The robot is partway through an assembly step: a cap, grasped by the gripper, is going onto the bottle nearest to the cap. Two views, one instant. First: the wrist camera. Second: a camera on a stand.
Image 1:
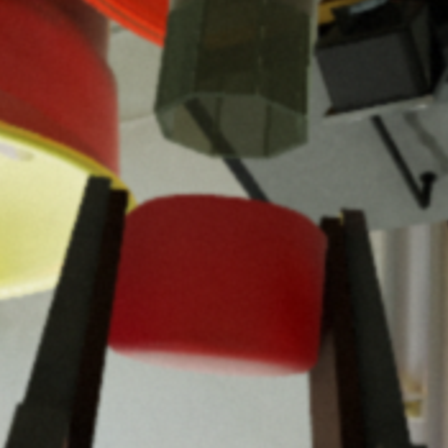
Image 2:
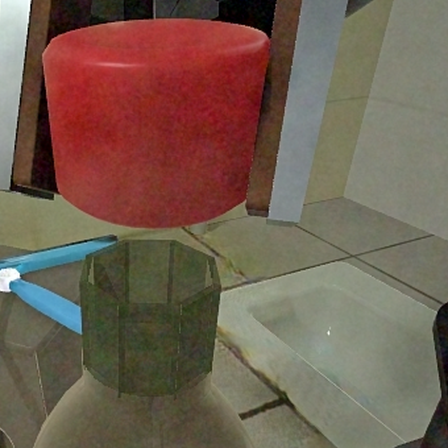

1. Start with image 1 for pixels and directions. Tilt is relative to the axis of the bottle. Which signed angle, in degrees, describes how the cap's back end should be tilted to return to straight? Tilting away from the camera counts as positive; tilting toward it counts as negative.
-5°

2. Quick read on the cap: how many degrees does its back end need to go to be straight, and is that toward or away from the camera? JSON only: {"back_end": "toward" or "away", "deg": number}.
{"back_end": "toward", "deg": 5}
